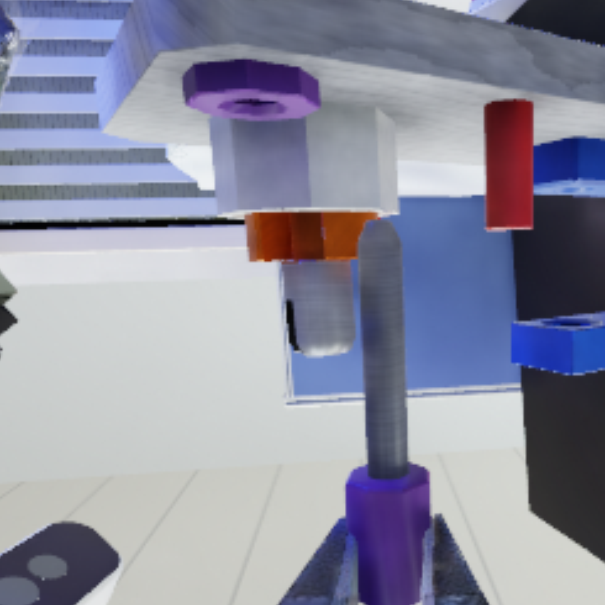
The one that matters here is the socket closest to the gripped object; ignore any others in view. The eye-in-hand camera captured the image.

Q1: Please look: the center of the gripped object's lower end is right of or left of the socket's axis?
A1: Right

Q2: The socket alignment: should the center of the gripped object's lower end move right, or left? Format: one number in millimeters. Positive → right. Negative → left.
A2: -17

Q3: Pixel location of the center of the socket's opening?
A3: [254, 107]

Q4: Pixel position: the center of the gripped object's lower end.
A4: [378, 220]

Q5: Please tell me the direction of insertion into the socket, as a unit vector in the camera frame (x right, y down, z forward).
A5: [-0.03, -0.98, -0.20]

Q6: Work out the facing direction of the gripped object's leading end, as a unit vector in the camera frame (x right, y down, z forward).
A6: [-0.02, -0.98, -0.19]

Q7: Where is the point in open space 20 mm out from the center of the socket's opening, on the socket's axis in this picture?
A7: [265, 244]

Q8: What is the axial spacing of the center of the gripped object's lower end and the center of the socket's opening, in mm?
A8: 17

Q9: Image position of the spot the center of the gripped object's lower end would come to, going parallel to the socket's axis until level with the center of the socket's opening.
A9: [373, 105]
